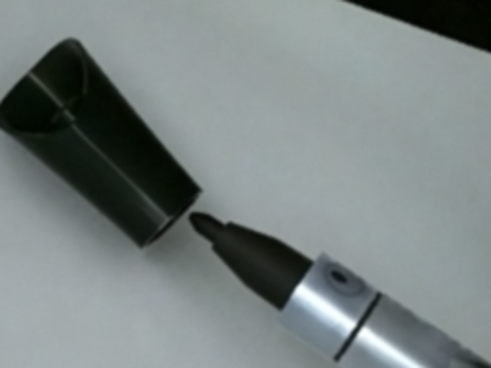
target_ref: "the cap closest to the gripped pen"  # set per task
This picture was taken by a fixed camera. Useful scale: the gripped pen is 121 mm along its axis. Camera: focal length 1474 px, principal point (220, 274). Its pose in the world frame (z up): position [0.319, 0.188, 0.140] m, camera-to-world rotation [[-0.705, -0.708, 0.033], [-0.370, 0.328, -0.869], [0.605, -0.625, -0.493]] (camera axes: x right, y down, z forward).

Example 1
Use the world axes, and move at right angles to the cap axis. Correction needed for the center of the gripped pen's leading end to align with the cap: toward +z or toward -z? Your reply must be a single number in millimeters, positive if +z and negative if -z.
-2.2
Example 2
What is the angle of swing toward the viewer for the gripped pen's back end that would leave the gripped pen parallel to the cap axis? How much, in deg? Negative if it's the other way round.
-3
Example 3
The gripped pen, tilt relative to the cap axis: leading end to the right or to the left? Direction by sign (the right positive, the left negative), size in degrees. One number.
-12
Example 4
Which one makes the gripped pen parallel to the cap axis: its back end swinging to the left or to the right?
Left
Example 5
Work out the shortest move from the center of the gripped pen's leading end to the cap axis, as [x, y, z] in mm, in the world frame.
[0.0, 2.2, -2.2]
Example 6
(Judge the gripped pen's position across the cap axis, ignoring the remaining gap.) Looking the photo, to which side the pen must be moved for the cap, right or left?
Left
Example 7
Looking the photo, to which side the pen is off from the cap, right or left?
Right
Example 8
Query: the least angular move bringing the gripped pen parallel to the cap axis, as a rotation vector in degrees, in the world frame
[0, -12, -3]
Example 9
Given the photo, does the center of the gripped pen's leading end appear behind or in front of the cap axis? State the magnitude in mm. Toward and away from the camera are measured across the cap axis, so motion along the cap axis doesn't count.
Unclear from this view: somewhere between 13.0 mm in front and 7.0 mm behind. I'd look again from closer, or from another side.
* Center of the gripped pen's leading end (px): (189, 214)
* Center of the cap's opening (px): (172, 220)
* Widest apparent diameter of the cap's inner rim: 75 px
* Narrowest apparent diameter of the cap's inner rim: 6 px
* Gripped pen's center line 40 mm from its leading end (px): (373, 337)
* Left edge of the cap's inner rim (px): (145, 246)
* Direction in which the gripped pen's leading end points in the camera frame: [-0.83, -0.56, 0.07]
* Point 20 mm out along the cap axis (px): (249, 300)
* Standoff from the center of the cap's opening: 1.2 mm
